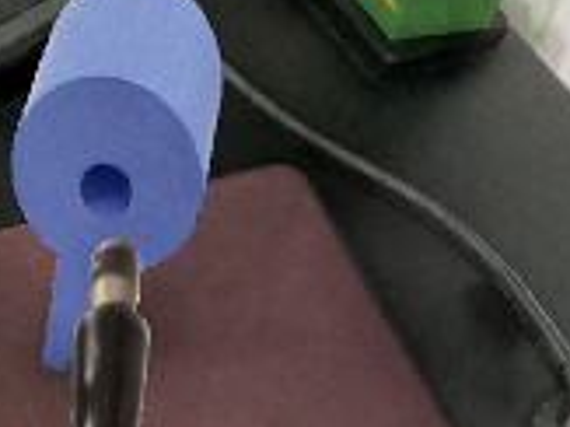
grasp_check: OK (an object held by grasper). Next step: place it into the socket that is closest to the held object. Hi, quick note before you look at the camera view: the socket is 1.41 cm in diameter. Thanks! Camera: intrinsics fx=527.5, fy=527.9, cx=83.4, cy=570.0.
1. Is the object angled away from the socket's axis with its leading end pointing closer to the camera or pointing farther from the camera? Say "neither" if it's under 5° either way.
neither
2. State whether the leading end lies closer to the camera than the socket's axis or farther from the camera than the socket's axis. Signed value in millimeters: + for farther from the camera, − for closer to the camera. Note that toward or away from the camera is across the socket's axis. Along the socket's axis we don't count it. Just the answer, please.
-10
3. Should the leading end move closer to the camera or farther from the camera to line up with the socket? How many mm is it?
farther, 10 mm
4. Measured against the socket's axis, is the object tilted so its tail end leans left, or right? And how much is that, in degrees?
right, 6°
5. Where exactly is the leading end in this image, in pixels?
(116, 256)
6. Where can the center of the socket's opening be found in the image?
(105, 191)
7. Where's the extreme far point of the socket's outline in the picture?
(100, 215)
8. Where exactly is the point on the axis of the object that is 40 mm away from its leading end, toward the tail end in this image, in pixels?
(105, 399)
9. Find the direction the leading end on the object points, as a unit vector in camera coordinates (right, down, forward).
[0.08, -0.93, 0.35]
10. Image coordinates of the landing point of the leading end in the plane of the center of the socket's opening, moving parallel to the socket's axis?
(139, 160)
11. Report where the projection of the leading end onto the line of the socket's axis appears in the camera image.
(82, 282)
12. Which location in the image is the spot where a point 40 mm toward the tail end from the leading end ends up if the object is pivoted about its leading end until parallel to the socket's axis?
(82, 399)
